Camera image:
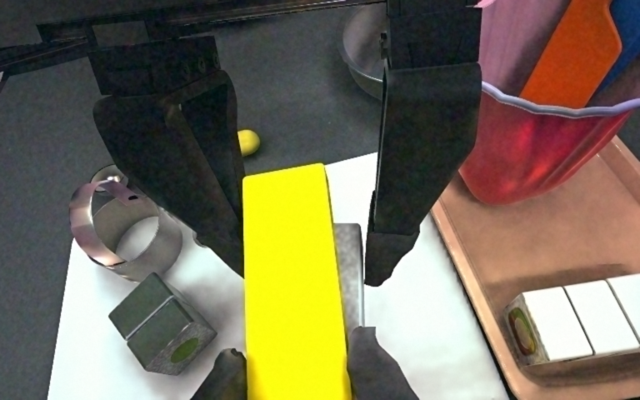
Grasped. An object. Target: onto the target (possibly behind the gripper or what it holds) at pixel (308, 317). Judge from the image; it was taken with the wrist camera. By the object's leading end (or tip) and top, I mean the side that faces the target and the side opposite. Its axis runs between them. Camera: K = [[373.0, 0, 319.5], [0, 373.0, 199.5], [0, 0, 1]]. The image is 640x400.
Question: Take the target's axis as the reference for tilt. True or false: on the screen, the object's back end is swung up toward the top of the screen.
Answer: False

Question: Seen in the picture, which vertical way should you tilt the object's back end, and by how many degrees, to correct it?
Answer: Up, 6°

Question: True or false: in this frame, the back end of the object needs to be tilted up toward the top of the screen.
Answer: True

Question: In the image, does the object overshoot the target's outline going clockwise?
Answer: No.

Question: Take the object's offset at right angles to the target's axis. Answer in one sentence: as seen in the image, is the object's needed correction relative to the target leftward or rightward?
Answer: Its needed correction is leftward.

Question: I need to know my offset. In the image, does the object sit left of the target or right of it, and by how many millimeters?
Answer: Right of it, 0.9 mm

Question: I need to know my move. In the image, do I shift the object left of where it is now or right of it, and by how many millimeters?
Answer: Left of it, 0.9 mm
